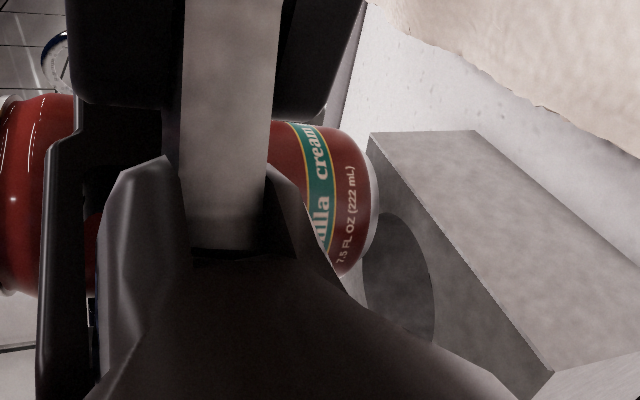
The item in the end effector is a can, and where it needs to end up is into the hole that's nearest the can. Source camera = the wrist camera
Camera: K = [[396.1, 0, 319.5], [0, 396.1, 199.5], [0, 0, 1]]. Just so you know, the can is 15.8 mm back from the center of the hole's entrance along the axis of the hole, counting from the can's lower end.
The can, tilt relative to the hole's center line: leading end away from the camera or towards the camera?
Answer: Away
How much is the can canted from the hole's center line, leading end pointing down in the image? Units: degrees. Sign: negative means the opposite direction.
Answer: 4
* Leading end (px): (345, 204)
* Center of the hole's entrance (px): (391, 287)
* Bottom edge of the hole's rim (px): (402, 364)
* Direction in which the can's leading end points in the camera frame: [0.90, 0.03, 0.44]
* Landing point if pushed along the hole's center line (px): (382, 202)
